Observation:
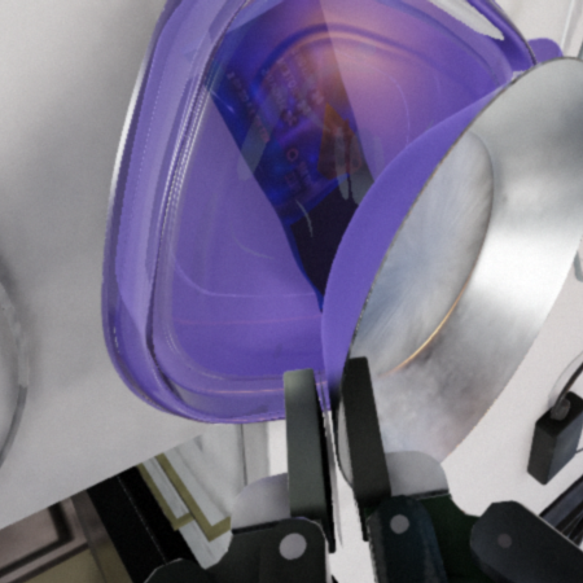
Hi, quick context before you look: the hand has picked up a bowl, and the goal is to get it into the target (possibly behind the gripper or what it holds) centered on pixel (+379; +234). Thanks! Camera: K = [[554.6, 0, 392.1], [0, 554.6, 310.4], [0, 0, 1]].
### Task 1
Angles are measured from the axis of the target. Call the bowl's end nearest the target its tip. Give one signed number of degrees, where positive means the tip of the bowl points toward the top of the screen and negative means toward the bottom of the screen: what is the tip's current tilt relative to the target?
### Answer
-6

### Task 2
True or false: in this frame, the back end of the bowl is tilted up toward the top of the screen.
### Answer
True

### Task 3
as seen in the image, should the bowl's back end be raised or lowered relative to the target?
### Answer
it should be lowered.

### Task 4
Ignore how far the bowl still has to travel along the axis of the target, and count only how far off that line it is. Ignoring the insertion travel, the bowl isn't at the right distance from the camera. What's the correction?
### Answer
Move it farther from the camera.

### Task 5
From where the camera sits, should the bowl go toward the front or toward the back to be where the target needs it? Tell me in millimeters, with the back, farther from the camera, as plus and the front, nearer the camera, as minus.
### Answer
+7 mm

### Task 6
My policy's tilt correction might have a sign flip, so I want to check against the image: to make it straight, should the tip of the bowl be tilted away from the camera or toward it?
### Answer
The tip should be tilted away from the camera.

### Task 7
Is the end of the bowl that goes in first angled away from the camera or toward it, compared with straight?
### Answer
toward
